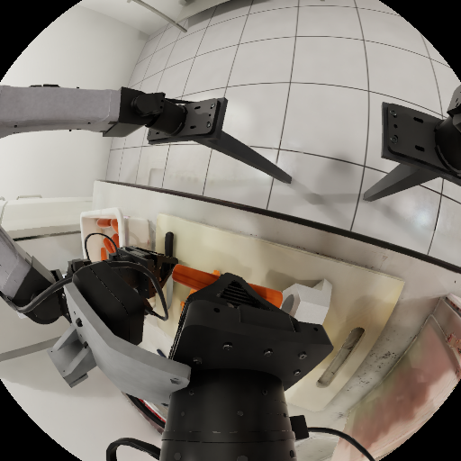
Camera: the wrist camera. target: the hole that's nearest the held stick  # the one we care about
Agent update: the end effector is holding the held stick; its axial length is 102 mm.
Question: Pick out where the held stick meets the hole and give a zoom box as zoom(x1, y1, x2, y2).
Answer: zoom(170, 200, 340, 370)
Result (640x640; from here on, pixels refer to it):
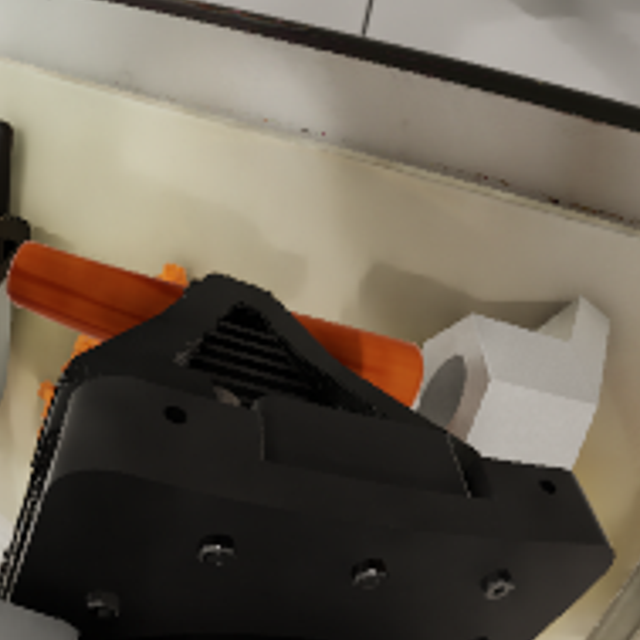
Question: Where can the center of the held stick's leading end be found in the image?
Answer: [405, 394]
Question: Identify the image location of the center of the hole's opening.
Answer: [437, 402]
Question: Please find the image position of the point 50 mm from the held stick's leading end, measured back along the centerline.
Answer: [219, 341]
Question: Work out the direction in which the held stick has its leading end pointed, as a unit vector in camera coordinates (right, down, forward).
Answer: [0.94, 0.34, 0.09]
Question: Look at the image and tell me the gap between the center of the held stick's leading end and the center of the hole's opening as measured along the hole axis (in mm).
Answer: 16.0 mm
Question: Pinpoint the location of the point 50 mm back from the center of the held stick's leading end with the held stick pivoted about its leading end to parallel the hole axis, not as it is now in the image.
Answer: [219, 339]
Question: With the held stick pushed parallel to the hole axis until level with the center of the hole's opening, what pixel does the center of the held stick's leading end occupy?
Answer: [458, 408]
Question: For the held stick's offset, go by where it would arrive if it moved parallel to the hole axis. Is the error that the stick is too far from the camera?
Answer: No
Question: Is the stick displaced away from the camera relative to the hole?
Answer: No
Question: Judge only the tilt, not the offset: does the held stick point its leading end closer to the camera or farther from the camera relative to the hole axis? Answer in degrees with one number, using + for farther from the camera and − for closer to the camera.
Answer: 1
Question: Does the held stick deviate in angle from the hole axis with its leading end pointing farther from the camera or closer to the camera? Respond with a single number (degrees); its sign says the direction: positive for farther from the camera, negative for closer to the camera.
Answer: 1
